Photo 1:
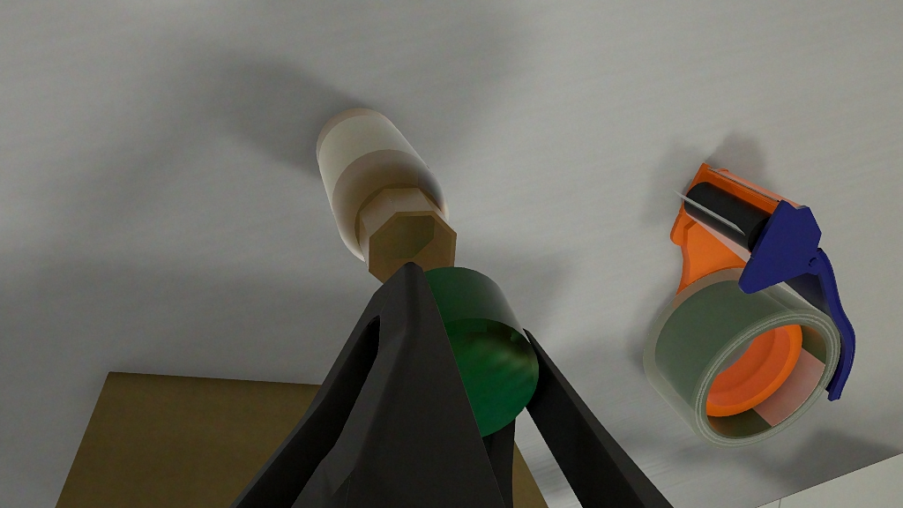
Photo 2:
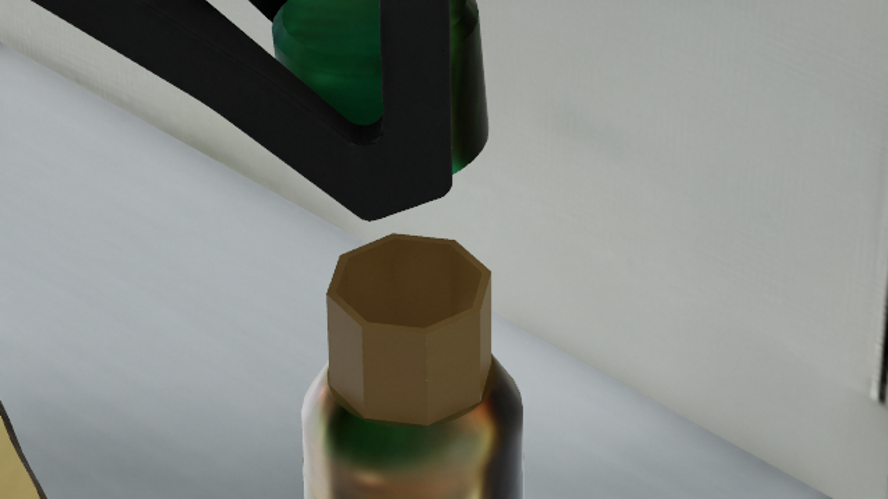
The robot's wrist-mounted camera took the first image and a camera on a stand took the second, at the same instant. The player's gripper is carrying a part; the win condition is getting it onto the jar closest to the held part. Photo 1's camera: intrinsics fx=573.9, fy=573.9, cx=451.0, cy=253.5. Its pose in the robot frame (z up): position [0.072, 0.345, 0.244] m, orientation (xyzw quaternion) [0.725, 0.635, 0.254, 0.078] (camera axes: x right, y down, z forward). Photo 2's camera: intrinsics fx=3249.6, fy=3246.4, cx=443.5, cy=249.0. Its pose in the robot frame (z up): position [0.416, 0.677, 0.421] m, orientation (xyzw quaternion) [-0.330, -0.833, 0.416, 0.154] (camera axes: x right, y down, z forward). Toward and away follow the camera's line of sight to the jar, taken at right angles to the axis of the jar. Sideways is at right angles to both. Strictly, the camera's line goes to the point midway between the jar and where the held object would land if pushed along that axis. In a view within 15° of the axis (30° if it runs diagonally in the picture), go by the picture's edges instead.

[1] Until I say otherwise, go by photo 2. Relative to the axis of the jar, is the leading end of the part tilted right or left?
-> right

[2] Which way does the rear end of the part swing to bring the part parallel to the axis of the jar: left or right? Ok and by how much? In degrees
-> right, 3.2 degrees

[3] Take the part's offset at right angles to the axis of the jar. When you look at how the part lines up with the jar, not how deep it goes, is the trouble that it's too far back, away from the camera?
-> No

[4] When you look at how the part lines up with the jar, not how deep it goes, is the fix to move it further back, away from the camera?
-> Yes

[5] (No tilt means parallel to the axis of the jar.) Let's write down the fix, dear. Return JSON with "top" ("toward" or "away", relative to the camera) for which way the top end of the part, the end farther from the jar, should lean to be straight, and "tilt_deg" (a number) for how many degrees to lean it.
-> {"top": "toward", "tilt_deg": 3.8}

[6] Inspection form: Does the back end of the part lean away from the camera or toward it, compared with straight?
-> The back end leans 3.8° away from the camera.

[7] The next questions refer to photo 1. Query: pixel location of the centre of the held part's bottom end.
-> (447, 325)

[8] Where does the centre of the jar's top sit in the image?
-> (413, 253)

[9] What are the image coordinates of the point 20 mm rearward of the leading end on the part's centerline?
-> (464, 378)

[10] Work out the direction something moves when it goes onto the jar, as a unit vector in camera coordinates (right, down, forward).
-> [-0.27, -0.44, 0.86]

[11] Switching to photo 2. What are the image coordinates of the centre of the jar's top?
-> (408, 282)

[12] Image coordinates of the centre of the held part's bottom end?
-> (387, 137)

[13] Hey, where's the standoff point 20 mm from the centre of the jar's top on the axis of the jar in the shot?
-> (405, 181)

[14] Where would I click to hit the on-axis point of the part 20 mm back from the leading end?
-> (376, 23)

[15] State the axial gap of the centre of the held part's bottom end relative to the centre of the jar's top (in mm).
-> 31.2 mm

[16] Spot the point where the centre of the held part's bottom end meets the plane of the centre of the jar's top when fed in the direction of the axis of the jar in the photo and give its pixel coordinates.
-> (393, 297)

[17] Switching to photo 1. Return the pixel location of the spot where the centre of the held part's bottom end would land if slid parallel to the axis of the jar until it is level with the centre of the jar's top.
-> (418, 265)
